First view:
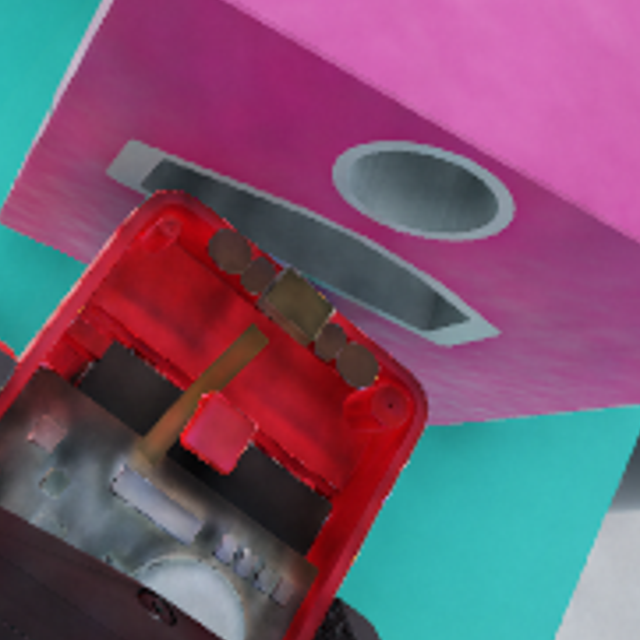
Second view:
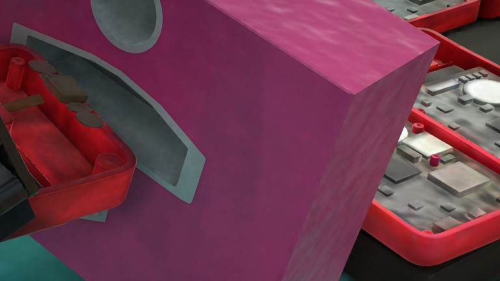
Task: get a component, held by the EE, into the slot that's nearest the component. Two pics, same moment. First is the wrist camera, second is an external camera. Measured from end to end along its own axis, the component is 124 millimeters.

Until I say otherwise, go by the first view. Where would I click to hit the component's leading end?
[297, 293]
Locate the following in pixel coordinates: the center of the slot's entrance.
[314, 249]
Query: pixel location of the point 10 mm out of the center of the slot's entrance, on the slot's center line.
[296, 299]
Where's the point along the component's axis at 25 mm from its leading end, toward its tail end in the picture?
[223, 408]
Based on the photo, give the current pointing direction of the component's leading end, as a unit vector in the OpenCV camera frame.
[0.52, -0.77, 0.37]
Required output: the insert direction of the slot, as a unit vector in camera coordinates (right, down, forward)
[0.35, -0.89, 0.29]
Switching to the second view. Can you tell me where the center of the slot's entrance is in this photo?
[102, 101]
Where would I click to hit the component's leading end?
[81, 112]
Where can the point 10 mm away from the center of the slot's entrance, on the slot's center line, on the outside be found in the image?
[78, 112]
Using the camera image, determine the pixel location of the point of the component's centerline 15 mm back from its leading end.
[36, 121]
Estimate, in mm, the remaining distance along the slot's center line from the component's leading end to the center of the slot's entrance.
8.8 mm
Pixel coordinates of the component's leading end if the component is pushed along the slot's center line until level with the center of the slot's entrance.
[102, 102]
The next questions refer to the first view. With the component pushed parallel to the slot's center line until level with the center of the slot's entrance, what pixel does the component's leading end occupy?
[312, 249]
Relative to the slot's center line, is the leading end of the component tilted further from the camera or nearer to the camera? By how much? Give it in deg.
Further, 7°
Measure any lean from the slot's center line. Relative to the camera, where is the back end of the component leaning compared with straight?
Toward the camera
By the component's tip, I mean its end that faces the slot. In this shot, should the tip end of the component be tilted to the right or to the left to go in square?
It should be tilted to the left.
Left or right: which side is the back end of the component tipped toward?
Left
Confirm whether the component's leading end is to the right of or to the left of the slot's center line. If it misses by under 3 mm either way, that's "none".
none
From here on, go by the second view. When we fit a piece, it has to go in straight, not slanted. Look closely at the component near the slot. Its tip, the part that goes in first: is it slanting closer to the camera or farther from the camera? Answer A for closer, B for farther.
A
